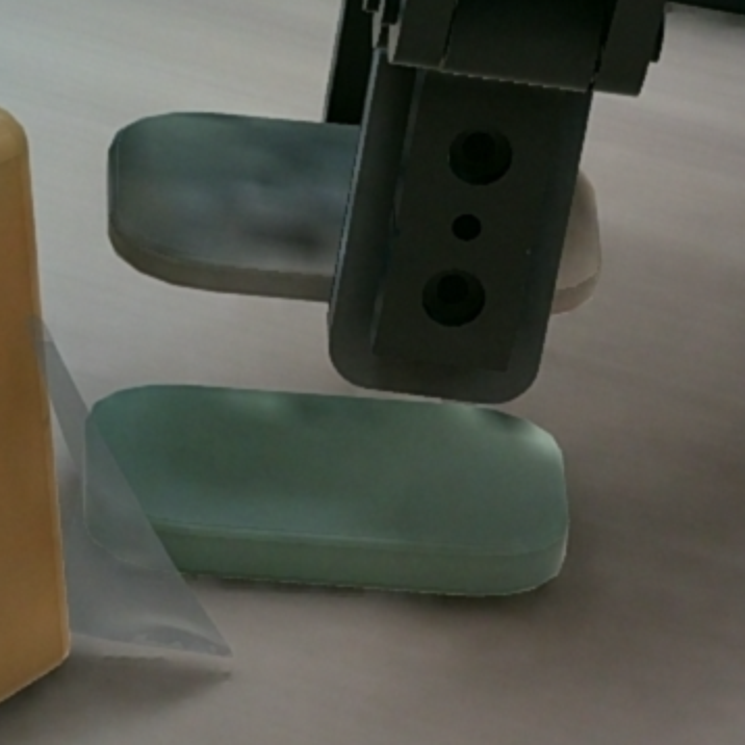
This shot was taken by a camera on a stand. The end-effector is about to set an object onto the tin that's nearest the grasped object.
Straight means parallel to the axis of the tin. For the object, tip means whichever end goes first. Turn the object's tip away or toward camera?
toward

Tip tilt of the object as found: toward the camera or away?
As found, the tip is tilted 4° away from the camera.

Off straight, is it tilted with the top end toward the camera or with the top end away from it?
Top toward
